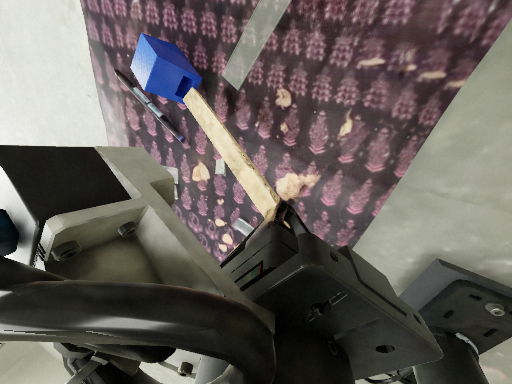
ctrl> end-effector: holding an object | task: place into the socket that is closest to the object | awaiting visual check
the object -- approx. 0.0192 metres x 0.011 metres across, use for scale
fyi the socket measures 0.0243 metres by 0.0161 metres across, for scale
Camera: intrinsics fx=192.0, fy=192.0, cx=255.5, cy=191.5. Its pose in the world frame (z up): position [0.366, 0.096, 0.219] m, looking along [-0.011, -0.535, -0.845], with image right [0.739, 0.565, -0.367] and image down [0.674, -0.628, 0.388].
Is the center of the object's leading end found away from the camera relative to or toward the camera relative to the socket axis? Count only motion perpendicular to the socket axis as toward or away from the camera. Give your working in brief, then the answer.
Leading end at (190, 95), socket at (185, 88)
Gap along the axis ≈ 2.9 mm
Pushed straight in, it lands at (189, 94)
Its miss has a component of 7.4 px away from the camera
Scale that way ≈ 0.79 px/mm
Offset = 7.4 / 0.79 = 9.4 mm
=> away

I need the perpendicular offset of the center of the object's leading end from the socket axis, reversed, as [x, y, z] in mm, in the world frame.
[-2.9, 5.3, 7.2]

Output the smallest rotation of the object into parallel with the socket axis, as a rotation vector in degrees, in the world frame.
[0, 1, -1]

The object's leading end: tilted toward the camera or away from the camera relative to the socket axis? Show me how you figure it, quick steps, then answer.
If it were straight, the object would be seen about 40° from end-on
It's seen about 38° from end-on
Its rear end leans 40 - 38 = 2° toward the camera, so its leading end points away from the camera
=> away

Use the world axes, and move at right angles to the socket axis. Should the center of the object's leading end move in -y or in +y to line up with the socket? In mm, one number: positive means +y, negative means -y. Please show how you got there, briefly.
Move right ≈ 0.1 mm, along [0.21, 0.83, -0.51]
Move away from the camera ≈ -9.4 mm, along [0.31, -0.55, -0.77]
y: 0.1 × 0.83 + -9.4 × -0.55 = 5.3 mm
=> 5.3

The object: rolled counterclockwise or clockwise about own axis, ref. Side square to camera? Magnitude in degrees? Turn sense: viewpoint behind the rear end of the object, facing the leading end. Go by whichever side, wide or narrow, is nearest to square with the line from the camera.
counterclockwise, 17°

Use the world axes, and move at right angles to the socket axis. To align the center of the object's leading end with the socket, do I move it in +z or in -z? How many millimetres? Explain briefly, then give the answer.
Move right ≈ 0.1 mm, along [0.21, 0.83, -0.51]
Move away from the camera ≈ -9.4 mm, along [0.31, -0.55, -0.77]
z: 0.1 × -0.51 + -9.4 × -0.77 = 7.2 mm
=> +z, 7.2 mm

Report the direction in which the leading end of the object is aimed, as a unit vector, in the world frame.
[-0.92, -0.02, -0.40]
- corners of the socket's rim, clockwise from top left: (183, 75), (195, 81), (186, 99), (174, 95)
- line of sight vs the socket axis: 38°
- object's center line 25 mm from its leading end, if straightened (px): (199, 108)
